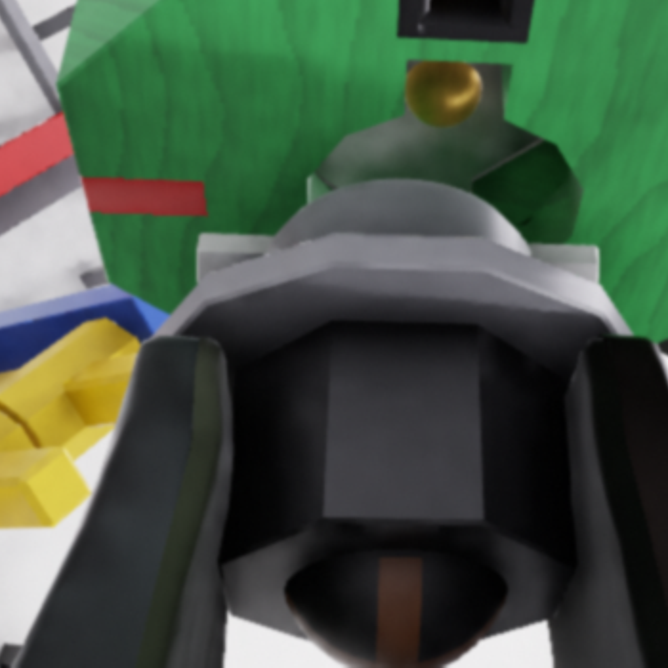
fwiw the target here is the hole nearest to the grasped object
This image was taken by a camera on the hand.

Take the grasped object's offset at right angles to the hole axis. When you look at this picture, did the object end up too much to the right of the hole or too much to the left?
left

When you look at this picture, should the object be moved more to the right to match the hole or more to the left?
right
